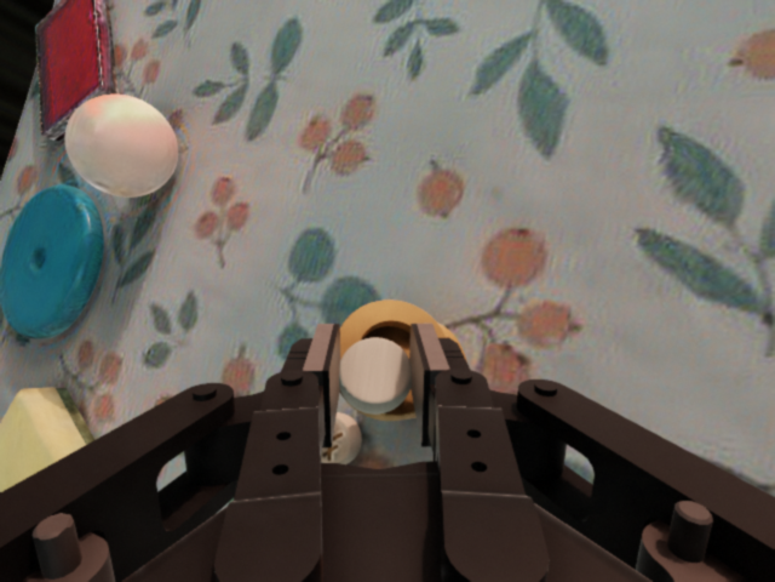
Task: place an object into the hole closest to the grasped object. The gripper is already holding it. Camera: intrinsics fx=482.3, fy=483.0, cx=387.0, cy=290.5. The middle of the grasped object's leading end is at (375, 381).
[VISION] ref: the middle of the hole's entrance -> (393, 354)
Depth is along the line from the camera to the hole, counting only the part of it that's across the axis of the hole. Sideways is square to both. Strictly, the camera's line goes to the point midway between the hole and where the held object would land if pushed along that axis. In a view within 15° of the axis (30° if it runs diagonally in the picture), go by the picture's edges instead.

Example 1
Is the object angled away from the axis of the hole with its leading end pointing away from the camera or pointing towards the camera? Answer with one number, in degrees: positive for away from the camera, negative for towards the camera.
-4
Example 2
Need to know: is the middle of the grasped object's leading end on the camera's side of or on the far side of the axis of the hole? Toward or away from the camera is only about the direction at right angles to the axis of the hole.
camera's side
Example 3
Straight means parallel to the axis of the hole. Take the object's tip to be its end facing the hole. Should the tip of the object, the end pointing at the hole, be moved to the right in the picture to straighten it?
No
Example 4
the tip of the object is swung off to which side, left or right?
right
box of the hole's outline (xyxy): [357, 320, 428, 390]
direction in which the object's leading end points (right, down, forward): [-0.02, 0.54, 0.84]
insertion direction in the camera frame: [-0.16, 0.40, 0.90]
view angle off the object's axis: 22°
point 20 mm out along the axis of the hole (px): (404, 336)
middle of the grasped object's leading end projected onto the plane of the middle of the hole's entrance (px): (373, 384)
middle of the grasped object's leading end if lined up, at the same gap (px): (395, 350)
